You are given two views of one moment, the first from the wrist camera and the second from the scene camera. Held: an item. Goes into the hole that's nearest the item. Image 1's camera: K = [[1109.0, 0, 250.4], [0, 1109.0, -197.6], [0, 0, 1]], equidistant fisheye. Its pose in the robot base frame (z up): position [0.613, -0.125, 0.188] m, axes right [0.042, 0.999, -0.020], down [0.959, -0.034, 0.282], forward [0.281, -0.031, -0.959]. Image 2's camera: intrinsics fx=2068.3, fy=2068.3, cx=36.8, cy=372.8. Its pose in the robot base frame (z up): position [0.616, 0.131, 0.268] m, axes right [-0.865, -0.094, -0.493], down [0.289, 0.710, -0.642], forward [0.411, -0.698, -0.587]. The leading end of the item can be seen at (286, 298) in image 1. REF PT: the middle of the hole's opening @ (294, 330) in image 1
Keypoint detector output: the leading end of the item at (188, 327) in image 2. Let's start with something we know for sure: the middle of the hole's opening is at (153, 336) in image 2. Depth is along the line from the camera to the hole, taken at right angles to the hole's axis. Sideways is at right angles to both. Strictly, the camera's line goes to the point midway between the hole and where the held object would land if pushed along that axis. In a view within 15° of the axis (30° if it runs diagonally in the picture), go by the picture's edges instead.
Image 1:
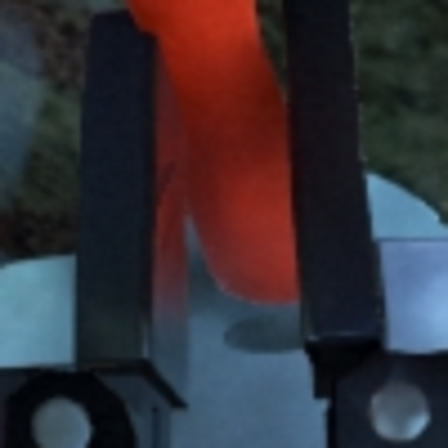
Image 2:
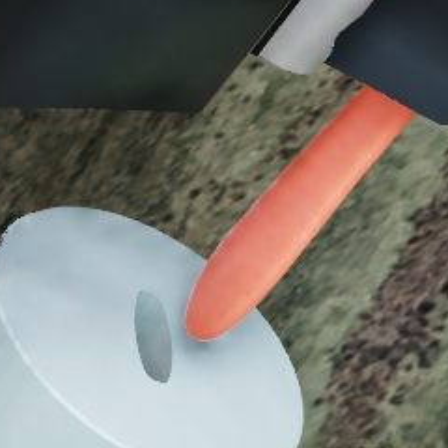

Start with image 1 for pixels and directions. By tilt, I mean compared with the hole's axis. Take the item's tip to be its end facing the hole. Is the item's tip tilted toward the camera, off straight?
Yes.
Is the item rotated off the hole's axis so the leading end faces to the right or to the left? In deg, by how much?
left, 1°
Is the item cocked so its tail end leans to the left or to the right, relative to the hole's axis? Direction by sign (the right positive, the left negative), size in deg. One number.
+1
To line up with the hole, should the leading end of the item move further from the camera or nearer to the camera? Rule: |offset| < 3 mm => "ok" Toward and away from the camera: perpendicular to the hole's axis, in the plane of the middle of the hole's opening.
nearer
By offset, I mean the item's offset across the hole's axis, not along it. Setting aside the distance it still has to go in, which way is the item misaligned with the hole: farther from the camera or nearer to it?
Farther
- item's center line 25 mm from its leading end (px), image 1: (269, 244)
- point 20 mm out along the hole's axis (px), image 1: (280, 297)
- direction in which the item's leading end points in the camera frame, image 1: [0.13, 0.70, 0.71]
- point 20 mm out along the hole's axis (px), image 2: (214, 258)
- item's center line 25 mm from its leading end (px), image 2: (272, 232)
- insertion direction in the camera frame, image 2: [-0.48, 0.64, 0.59]
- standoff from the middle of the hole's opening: 4.2 mm
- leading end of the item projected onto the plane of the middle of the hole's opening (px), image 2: (175, 343)
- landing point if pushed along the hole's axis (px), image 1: (288, 305)
